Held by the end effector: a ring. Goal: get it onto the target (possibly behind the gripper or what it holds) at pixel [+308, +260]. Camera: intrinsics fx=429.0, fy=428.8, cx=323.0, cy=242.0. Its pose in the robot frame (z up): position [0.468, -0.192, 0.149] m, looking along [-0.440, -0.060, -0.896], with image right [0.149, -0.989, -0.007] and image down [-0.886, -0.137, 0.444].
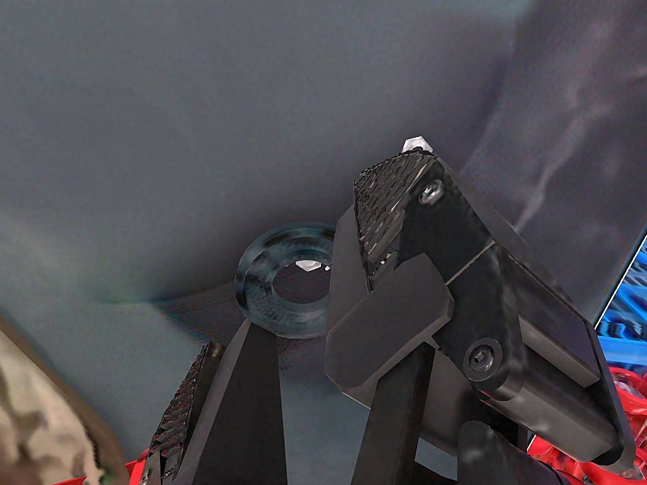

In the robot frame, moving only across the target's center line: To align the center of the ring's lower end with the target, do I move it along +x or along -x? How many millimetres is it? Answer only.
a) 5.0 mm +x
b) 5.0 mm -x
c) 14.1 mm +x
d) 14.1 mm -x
a
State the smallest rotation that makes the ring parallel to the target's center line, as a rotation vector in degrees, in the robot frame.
[-8, 5, 0]
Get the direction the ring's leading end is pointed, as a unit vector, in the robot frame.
[0.09, 0.13, -0.99]
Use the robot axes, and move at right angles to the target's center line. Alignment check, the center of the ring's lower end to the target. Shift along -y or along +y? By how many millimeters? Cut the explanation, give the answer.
-y, 0.8 mm
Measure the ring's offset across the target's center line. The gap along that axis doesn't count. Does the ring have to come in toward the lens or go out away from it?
in
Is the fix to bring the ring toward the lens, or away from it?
Toward the lens, 5.0 mm.
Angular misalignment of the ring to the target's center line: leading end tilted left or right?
Left
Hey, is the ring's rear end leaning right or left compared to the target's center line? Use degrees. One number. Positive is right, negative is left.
7
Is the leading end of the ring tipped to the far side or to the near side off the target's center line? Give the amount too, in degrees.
Near side, 6 degrees
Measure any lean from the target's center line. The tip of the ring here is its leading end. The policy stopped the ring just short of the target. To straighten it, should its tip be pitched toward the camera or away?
Its tip should be pitched away from the camera.
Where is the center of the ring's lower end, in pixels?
[304, 278]
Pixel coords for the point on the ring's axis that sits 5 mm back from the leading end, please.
[305, 287]
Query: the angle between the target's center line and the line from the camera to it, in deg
29 degrees
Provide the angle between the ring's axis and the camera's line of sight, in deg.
38 degrees
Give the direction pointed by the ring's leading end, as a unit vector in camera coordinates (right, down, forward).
[-0.11, -0.54, 0.84]
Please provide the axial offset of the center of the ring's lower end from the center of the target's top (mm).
4.7 mm
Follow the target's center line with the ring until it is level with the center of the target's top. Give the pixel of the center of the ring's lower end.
[304, 272]
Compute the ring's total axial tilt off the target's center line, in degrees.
9 degrees
